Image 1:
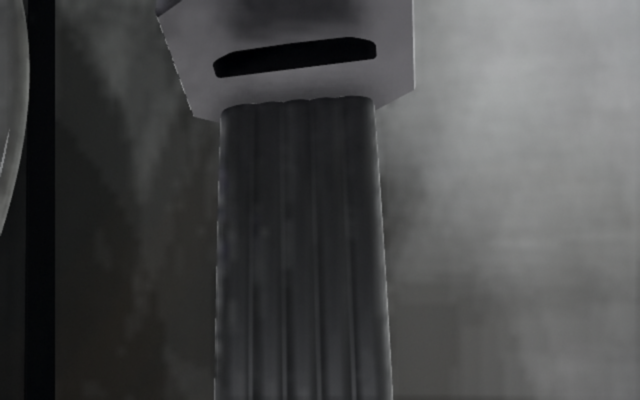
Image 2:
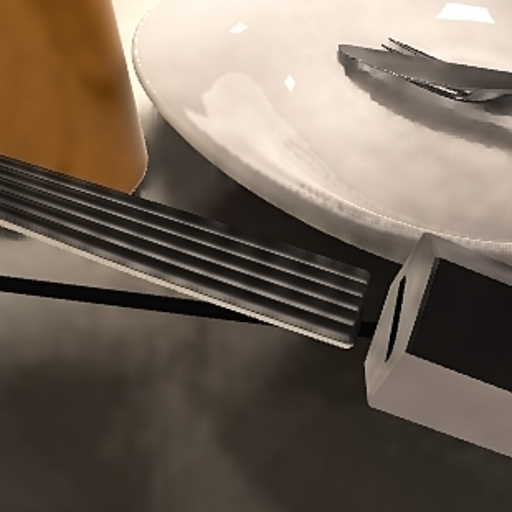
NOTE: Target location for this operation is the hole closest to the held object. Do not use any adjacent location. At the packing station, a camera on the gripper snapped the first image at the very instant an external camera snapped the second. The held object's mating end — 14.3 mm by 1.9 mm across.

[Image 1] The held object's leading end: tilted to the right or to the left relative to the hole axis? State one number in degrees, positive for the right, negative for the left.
+1

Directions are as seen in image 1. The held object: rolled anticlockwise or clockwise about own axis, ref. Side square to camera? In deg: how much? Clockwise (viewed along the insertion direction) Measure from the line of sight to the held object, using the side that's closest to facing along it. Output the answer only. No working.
anticlockwise, 5°

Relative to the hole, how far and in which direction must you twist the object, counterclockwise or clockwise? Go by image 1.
Twist it 2° counterclockwise.

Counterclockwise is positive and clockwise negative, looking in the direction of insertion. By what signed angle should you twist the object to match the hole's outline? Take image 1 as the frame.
+2°

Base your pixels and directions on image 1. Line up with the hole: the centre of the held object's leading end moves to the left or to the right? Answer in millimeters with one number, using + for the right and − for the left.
0

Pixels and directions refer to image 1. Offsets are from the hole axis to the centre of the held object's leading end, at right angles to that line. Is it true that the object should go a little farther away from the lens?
No

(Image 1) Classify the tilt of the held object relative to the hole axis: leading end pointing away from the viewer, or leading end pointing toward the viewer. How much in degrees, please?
toward, 6°

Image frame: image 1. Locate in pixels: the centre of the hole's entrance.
(293, 56)

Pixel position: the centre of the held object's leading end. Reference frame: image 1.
(297, 100)

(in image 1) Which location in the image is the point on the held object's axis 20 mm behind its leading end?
(301, 300)

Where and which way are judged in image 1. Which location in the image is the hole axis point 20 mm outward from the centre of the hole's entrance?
(302, 229)

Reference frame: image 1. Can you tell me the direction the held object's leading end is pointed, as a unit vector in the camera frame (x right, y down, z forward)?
[-0.03, -0.86, 0.50]

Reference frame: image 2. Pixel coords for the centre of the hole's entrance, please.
(397, 314)

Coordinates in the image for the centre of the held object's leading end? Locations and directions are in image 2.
(364, 309)

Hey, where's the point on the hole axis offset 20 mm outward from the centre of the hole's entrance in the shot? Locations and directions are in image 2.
(264, 263)

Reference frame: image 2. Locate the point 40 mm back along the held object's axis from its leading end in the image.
(93, 220)

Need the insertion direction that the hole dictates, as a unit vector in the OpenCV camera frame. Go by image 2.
[0.92, 0.37, 0.16]

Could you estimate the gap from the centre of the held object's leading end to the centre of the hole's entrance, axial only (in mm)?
4 mm

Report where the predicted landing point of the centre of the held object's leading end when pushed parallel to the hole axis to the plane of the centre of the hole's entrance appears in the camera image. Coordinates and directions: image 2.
(392, 320)

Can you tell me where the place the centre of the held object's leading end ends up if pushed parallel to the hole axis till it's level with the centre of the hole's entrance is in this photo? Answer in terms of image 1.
(295, 67)

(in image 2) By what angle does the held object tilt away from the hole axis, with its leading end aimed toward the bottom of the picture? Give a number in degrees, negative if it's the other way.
-3

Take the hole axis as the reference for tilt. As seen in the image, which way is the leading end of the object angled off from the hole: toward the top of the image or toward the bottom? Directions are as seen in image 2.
top
